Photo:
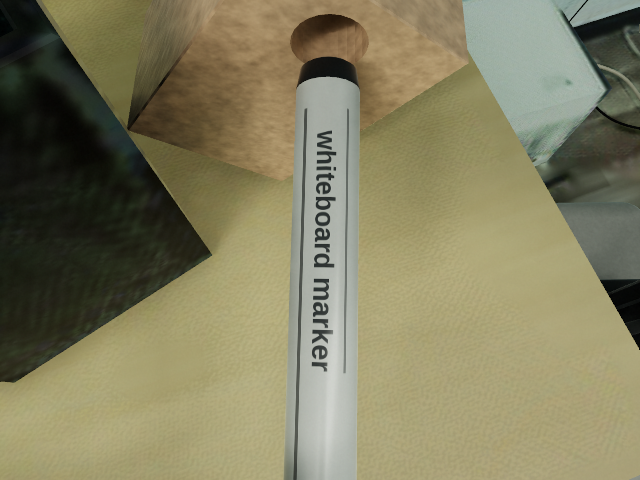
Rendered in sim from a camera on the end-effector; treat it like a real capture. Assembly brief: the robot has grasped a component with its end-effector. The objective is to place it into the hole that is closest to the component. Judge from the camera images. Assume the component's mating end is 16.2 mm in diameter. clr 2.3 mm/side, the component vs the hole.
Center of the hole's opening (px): (329, 43)
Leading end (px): (328, 68)
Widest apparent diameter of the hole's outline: 79 px
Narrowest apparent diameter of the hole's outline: 56 px
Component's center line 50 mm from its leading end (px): (324, 262)
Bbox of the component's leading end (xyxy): [299, 53, 357, 83]
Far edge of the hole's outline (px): (329, 69)
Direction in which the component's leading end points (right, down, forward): [0.02, -0.98, 0.18]
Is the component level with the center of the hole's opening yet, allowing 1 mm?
No
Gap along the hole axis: 9.4 mm
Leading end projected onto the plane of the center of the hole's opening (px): (328, 39)
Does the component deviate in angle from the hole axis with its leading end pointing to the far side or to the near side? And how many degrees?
Near side, 9°
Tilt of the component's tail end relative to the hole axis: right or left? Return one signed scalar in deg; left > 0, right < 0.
1
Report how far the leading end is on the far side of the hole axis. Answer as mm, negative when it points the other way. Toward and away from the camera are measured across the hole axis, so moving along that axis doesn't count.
-1.8
